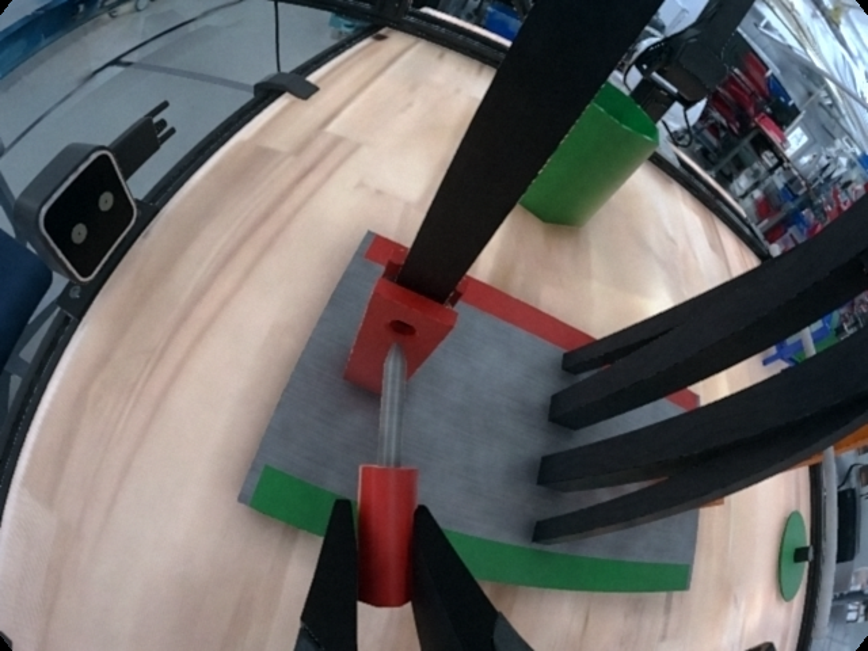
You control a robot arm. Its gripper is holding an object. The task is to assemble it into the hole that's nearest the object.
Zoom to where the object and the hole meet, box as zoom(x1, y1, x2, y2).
zoom(270, 310, 440, 480)
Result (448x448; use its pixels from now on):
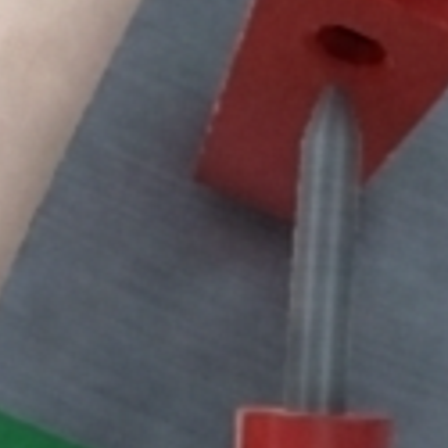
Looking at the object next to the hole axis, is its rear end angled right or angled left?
Right
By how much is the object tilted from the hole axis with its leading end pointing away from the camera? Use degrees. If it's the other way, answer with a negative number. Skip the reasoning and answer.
-9
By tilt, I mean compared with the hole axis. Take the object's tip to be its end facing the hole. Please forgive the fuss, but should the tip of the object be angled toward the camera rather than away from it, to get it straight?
No
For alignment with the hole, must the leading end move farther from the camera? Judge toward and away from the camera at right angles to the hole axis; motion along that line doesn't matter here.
No
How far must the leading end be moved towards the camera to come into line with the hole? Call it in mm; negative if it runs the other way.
2.1
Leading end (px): [336, 86]
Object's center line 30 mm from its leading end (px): [316, 382]
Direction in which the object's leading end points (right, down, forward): [0.04, -0.94, 0.35]
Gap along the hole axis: 2.9 mm
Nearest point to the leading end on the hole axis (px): [338, 76]
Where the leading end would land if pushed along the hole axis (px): [345, 62]
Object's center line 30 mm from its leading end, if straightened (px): [233, 360]
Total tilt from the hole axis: 18 degrees
